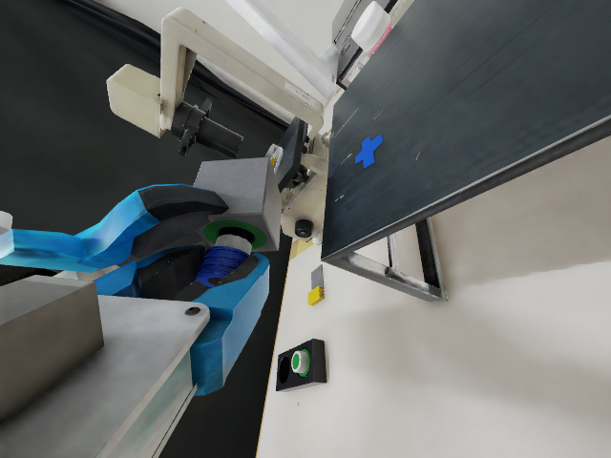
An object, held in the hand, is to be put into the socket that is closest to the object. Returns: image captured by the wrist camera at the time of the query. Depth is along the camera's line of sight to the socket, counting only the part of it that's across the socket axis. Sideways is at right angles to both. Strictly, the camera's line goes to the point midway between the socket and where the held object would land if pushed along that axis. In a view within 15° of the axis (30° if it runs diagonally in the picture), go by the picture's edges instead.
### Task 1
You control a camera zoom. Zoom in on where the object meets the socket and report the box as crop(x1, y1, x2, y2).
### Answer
crop(180, 210, 280, 310)
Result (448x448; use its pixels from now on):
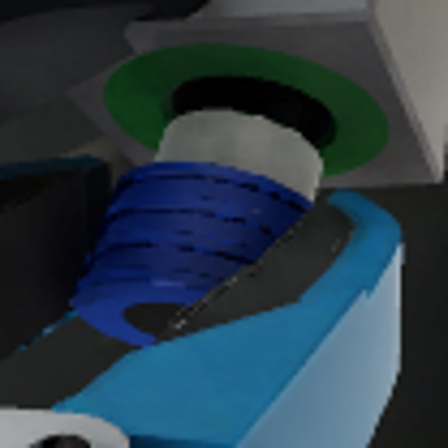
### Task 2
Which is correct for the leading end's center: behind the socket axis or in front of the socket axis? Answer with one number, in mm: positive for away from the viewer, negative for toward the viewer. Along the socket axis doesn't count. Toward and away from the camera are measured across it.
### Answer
-0.1
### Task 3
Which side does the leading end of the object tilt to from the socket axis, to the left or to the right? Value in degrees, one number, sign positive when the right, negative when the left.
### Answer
6
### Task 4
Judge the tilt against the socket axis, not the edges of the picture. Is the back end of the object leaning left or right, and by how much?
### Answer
Left, 6°
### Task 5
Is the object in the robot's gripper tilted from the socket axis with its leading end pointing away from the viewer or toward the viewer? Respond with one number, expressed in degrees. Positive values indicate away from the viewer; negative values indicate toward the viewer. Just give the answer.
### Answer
1
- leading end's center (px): (246, 148)
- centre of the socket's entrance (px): (250, 119)
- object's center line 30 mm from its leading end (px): (204, 282)
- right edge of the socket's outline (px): (333, 132)
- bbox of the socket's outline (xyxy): [164, 76, 333, 157]
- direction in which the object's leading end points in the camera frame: [0.08, -0.82, 0.57]
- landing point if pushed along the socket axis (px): (251, 119)
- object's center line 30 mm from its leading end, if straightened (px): (221, 285)
